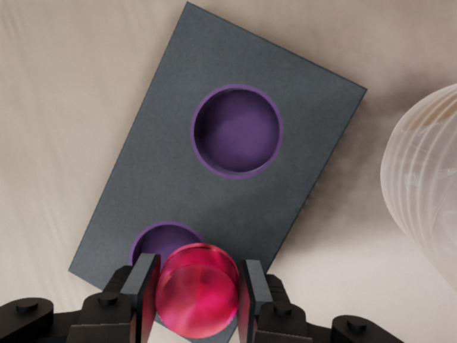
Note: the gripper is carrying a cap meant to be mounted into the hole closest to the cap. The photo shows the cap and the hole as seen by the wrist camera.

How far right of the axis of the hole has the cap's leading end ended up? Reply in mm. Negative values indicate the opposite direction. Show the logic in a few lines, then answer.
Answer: Leading end at x=199, y=279, hole at x=170, y=264
Gap along the axis ≈ 8.7 mm
Pushed straight in, it lands at x=204, y=271
Its miss has a component of 34.4 px right
Scale that way ≈ 2.39 px/mm
Offset = 34.4 / 2.39 = 14.4 mm
Answer: 14.4

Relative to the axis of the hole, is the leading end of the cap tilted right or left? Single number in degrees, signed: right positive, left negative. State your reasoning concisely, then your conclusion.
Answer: Leading end at x=199, y=279
10 mm back along its center line: x=198, y=293
If it were straight, that would be at x=192, y=290
The difference has a component of 5.2 px right
At about 2.71 px/mm, that's 5.2 / 2.71 = 1.9 mm
Its back end leans asin(1.9 / 10) = 11° that way, so its leading end points left
Answer: -11

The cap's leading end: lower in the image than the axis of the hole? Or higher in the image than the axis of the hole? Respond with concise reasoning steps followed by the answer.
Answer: Leading end at x=199, y=279, hole at x=170, y=264
Gap along the axis ≈ 8.7 mm
Pushed straight in, it lands at x=204, y=271
Its miss has a component of 5.1 px down in the image
Scale that way ≈ 2.38 px/mm
Offset = 5.1 / 2.38 = 2.1 mm
Answer: lower

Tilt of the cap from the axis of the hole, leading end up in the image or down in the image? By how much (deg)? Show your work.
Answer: Leading end at x=199, y=279
10 mm back along its center line: x=198, y=293
If it were straight, that would be at x=192, y=290
The difference has a component of 2.9 px down in the image
At about 2.66 px/mm, that's 2.9 / 2.66 = 1.1 mm
Its back end leans asin(1.1 / 10) = 6° that way, so its leading end points up in the image
Answer: 6° up
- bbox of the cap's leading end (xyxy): [160, 242, 238, 315]
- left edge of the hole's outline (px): x=131, y=261
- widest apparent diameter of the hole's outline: 81 px
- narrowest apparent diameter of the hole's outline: 75 px
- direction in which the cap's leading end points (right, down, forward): [-0.02, -0.23, 0.97]
